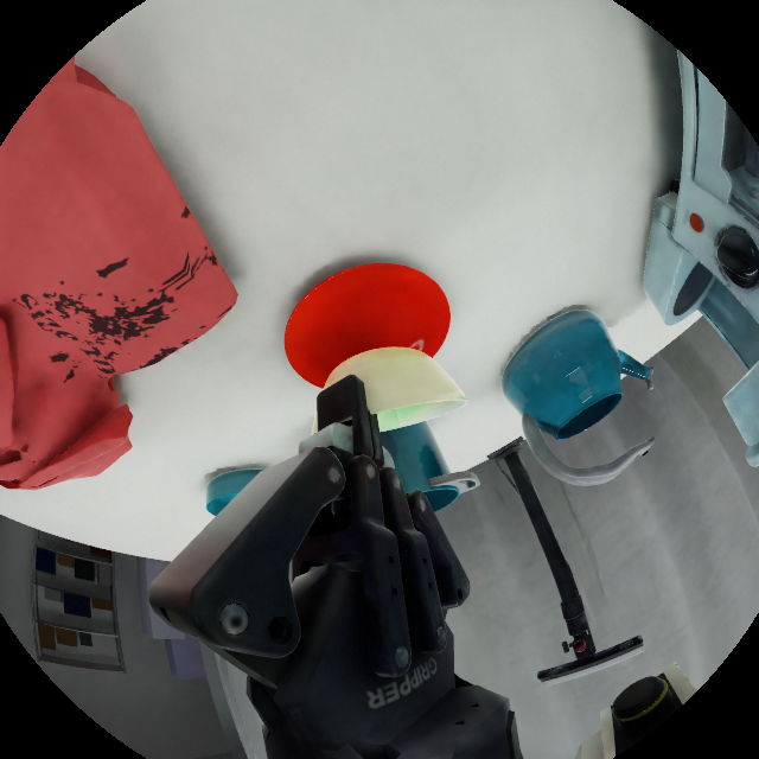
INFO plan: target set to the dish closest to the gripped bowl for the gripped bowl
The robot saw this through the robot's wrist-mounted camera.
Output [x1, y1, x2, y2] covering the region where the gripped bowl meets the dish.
[230, 210, 510, 490]
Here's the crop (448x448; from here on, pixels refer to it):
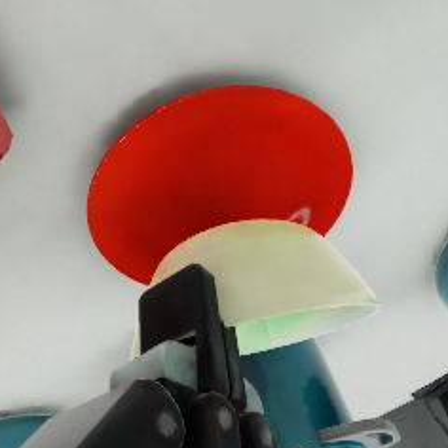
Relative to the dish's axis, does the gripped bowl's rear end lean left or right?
left
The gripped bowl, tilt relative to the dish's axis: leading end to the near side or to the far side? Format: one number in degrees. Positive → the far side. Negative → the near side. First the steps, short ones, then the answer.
If it were straight, the gripped bowl would be seen about 49° from end-on
It's seen about 71° from end-on
Its rear end leans 71 - 49 = 22° to the far side, so its leading end points to the near side
Answer: -22
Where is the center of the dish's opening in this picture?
(222, 207)
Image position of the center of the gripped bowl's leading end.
(233, 237)
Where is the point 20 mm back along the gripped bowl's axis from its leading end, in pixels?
(246, 293)
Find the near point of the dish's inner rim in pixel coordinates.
(189, 112)
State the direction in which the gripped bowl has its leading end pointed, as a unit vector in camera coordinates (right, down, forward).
[-0.21, -0.94, 0.26]
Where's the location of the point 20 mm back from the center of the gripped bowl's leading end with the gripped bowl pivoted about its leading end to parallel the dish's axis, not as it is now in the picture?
(249, 282)
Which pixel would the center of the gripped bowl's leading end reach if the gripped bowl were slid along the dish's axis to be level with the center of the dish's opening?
(222, 206)
